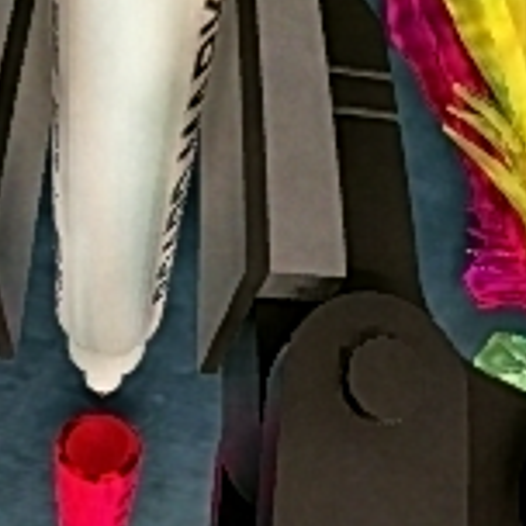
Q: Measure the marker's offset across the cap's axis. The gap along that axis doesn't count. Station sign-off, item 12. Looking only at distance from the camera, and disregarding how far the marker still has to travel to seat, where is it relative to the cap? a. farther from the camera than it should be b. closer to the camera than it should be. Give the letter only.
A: a
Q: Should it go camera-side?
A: Yes.
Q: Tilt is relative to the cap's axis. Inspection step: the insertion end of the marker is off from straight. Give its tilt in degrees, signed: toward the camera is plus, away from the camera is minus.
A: -14°
